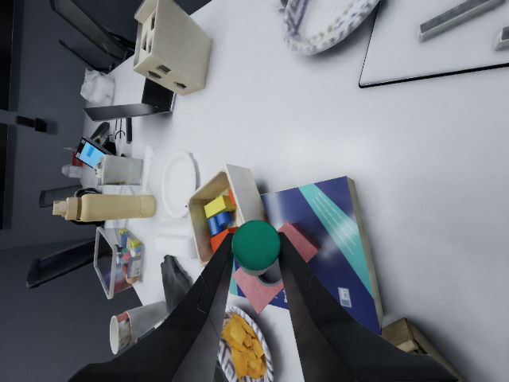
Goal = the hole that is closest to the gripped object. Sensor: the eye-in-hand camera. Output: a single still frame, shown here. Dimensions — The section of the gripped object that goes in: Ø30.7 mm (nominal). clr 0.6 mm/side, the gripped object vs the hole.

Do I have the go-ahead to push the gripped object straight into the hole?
Not yet. Swing the gripped object's rear end 12 degrees left and 8 degrees down in the image, pivoting on its leading end. Shift the gripped object 9 mm right and 9 mm down in the image. Then slide it straight in.
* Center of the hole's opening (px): x=269, y=267
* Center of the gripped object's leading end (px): x=254, y=257
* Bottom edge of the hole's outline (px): x=270, y=284
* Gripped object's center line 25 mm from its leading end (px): x=254, y=252
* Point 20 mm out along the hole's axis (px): x=267, y=268
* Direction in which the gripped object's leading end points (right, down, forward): [0.00, 0.53, 0.85]
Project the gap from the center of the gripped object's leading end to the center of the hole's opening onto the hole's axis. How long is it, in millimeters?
Hard to tell when looking along the axis: roughly 24 to 44 mm. A side view would settle it.
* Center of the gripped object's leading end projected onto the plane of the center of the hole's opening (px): x=261, y=258
